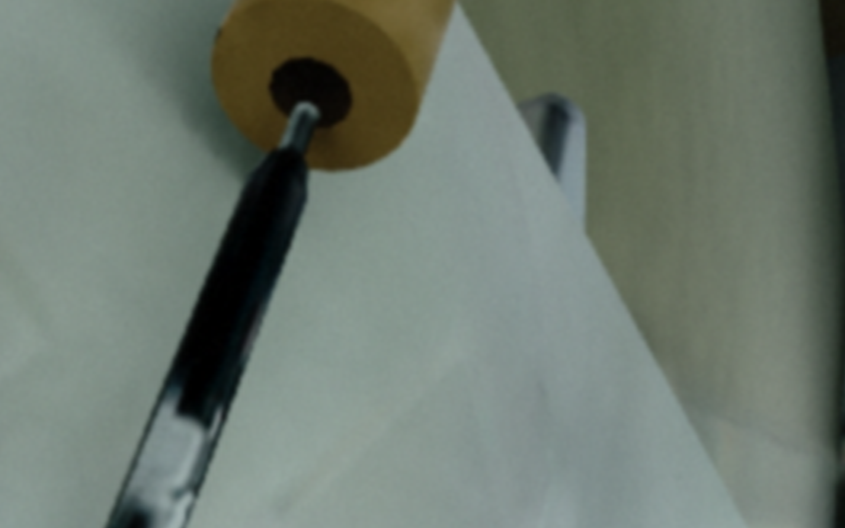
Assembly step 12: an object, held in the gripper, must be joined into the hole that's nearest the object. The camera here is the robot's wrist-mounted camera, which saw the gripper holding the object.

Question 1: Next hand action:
It's lined up and straight, so guide it straight in.
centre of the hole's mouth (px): [310, 94]
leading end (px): [306, 113]
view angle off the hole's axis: 46°
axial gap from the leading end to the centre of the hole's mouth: 0.002 m
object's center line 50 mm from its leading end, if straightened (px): [202, 370]
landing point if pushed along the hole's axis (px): [310, 103]
